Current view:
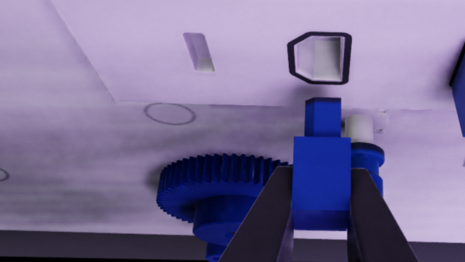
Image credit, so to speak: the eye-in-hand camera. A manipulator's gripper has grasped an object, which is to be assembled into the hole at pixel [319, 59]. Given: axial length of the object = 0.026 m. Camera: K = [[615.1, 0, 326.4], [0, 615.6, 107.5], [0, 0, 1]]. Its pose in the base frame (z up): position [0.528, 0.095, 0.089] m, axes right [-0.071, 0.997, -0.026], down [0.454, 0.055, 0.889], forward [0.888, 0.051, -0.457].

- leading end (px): (322, 111)
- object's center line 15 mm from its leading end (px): (321, 172)
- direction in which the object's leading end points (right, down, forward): [0.02, -0.92, 0.38]
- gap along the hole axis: 8.4 mm
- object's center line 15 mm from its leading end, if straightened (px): (320, 170)
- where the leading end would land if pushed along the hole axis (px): (323, 80)

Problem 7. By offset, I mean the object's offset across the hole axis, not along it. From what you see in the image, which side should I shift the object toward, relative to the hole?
The left

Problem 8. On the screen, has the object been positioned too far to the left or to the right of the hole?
It has been positioned too far to the right.

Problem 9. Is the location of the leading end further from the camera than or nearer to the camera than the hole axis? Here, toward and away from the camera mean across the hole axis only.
further

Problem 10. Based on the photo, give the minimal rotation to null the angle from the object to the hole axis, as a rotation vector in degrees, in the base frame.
[1, -5, 0]

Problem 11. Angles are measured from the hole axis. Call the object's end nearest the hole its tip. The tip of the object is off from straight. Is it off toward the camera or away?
toward

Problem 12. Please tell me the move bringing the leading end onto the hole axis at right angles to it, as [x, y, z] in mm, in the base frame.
[-9.5, -1.7, 0.0]

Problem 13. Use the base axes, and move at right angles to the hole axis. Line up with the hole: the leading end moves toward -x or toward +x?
-x
